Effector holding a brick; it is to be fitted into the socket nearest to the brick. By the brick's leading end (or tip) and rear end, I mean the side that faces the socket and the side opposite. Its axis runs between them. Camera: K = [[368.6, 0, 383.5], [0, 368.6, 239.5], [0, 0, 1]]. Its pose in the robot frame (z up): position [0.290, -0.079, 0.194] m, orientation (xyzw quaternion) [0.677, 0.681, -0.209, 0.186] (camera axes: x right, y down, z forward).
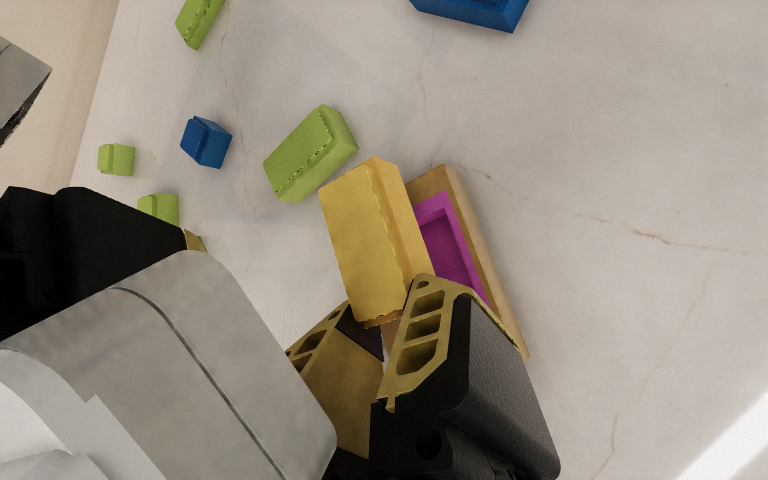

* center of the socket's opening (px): [436, 280]
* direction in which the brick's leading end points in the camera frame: [0.52, 0.04, 0.86]
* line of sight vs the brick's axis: 30 degrees
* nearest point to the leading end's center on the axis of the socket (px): [405, 285]
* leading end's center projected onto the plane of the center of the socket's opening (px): [422, 245]
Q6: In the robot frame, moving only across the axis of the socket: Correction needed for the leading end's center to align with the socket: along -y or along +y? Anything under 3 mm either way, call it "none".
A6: +y
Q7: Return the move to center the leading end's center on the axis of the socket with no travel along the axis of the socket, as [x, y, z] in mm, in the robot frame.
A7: [17.7, 8.2, 0.0]
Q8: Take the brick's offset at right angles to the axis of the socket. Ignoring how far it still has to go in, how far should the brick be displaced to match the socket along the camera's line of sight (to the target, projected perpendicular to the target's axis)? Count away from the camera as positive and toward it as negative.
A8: -6.9 mm
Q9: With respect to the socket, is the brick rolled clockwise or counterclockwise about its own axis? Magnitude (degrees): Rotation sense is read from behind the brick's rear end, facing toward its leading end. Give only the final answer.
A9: 0 degrees
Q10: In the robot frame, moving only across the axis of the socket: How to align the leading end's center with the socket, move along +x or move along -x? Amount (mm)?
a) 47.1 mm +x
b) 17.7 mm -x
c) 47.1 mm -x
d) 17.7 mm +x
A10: d
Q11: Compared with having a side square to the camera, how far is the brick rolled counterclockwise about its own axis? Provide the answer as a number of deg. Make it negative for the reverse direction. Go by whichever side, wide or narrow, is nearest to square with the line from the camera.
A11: 24
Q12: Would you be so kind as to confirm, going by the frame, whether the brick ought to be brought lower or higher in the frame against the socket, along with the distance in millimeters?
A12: Lower, 18.3 mm
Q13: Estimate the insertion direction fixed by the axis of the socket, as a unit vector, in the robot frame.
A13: [0.00, 0.00, -1.00]
